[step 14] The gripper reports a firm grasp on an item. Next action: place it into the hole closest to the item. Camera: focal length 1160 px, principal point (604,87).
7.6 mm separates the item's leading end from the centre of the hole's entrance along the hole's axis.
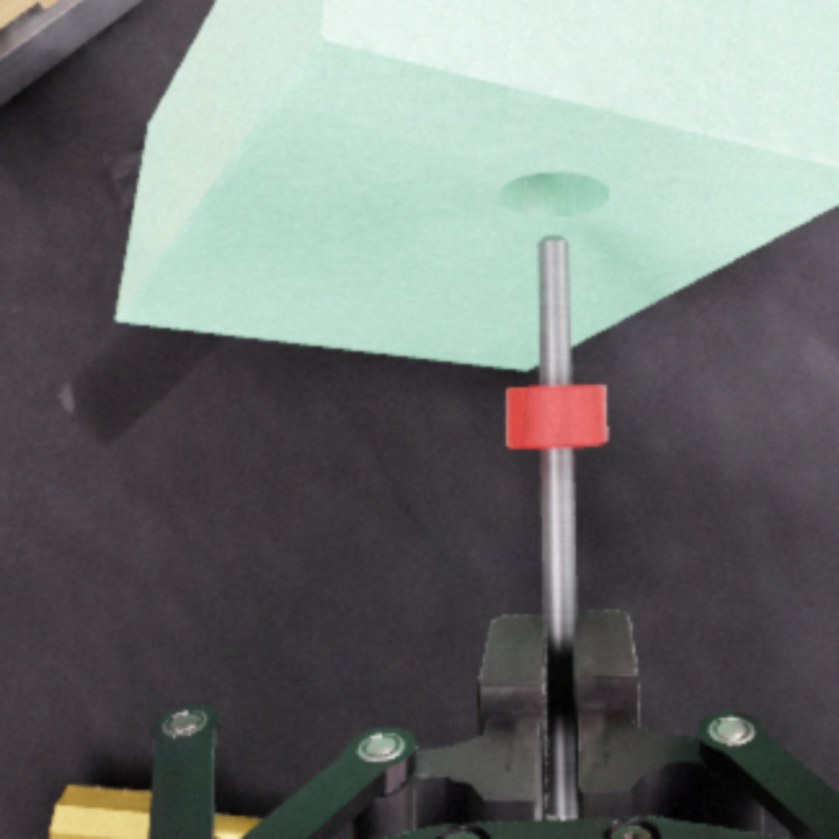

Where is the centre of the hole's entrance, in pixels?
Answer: (554,195)
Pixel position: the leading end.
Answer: (553,236)
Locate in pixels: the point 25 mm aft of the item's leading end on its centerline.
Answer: (556,415)
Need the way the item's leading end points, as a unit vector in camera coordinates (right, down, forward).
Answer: [-0.03, -0.97, 0.25]
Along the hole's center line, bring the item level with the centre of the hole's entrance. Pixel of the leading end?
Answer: (552,188)
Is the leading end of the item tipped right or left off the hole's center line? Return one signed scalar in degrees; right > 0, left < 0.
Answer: 0
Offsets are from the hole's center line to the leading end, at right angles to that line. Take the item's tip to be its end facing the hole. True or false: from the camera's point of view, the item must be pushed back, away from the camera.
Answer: True
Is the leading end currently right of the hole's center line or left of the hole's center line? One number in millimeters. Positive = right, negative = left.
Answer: -0.2
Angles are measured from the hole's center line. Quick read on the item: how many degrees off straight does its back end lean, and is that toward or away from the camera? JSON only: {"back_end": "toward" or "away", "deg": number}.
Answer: {"back_end": "away", "deg": 14}
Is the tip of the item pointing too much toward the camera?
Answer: Yes
